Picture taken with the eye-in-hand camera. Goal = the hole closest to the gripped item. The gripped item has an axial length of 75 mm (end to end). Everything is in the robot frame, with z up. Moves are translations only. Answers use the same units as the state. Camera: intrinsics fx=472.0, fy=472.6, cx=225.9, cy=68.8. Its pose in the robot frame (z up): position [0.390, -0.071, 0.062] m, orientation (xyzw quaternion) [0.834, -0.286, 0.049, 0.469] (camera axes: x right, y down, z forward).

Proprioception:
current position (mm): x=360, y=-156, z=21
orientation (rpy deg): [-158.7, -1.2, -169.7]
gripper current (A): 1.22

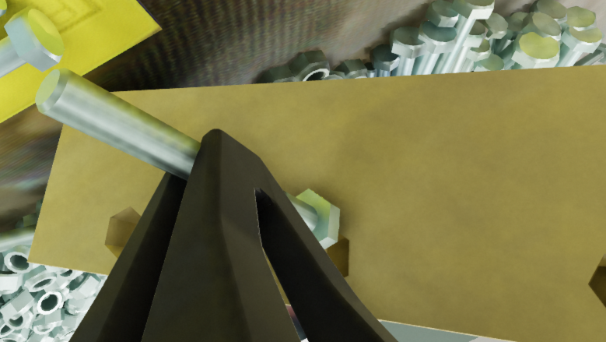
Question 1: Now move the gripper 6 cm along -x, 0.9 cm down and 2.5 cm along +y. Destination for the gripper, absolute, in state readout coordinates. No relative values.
x=300, y=-131, z=12
